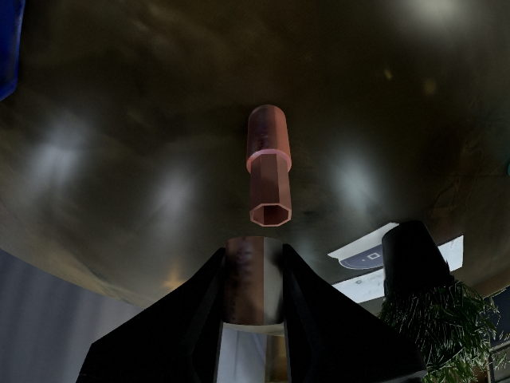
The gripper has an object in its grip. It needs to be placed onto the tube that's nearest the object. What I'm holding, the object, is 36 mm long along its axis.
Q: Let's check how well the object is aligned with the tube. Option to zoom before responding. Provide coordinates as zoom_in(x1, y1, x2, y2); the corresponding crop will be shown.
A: zoom_in(160, 150, 360, 350)
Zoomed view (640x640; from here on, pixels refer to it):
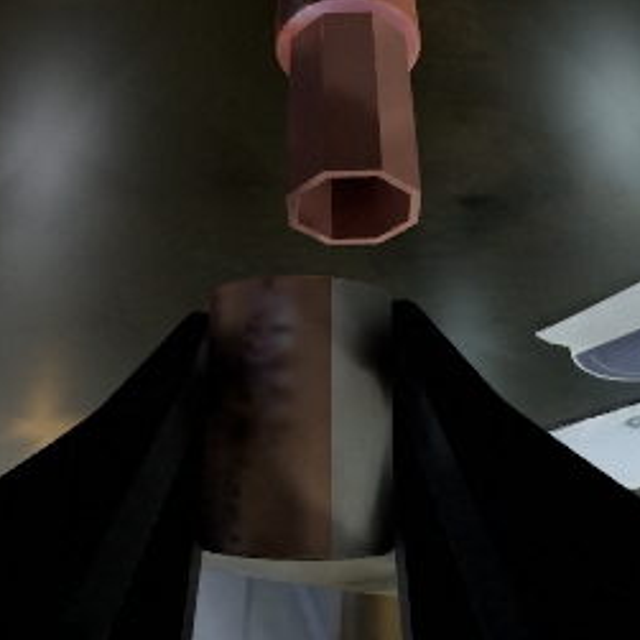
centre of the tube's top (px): (354, 209)
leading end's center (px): (300, 296)
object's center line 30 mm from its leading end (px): (297, 510)
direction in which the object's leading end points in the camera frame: [0.01, -0.91, 0.41]
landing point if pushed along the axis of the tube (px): (301, 220)
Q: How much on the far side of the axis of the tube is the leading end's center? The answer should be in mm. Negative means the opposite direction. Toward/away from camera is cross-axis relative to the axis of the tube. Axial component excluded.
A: 2.9
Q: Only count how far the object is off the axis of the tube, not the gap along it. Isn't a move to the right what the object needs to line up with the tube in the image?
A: Yes
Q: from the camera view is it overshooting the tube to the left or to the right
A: to the left
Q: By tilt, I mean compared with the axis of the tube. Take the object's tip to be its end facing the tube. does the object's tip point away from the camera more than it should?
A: no
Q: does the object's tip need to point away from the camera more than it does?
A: yes
